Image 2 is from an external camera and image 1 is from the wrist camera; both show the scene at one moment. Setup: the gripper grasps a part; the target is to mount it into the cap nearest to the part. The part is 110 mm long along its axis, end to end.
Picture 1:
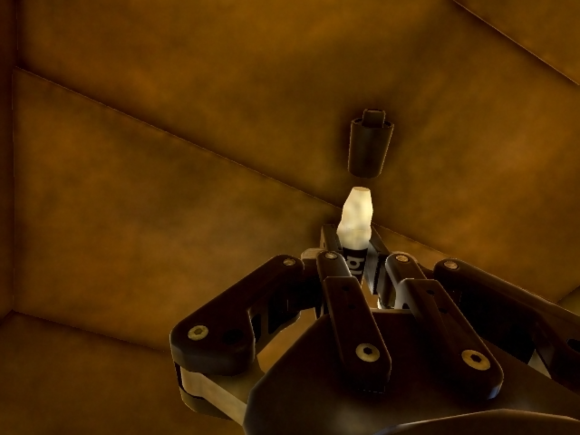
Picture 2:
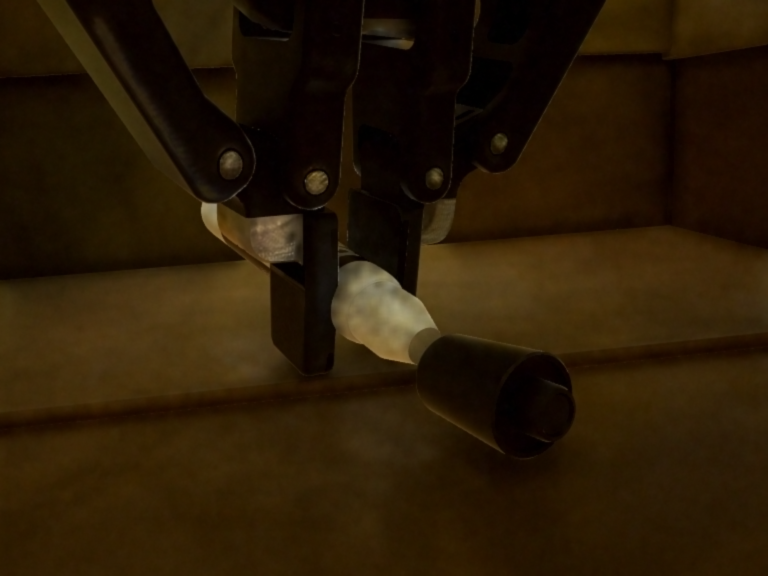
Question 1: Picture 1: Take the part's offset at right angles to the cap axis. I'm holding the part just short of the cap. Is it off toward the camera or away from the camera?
It's off toward the camera.
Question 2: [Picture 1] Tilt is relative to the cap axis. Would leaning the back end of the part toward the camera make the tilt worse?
Yes
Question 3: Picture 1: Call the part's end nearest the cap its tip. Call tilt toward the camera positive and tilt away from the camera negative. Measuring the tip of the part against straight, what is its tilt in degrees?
-10.9°
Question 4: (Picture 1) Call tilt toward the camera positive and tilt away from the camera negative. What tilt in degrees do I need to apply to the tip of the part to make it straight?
+10.9°
